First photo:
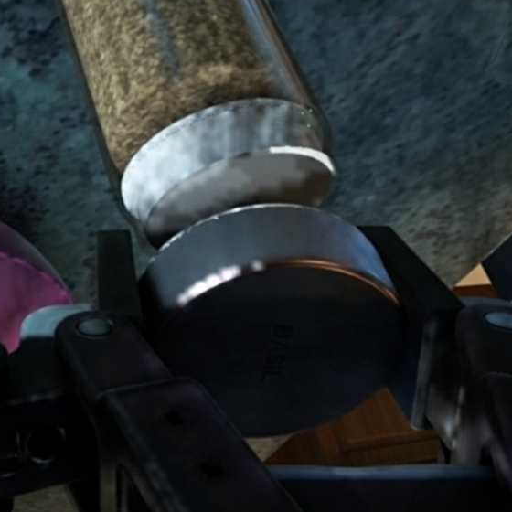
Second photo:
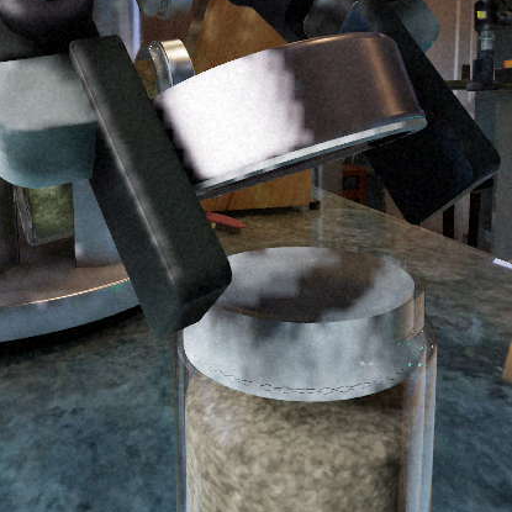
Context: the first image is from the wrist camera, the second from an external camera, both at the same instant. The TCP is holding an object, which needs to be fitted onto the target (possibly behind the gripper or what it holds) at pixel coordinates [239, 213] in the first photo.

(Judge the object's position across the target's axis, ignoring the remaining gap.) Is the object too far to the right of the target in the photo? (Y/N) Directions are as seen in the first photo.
N
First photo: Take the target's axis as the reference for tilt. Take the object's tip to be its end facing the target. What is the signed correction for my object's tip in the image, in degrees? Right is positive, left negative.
-2.8°
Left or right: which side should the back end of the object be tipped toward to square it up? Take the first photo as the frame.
Right
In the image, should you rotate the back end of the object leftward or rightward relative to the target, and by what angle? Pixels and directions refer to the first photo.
Rightward, 2.8°
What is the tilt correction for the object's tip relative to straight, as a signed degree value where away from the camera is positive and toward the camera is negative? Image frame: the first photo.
-19.4°
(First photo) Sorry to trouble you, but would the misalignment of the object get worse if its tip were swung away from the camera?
Yes
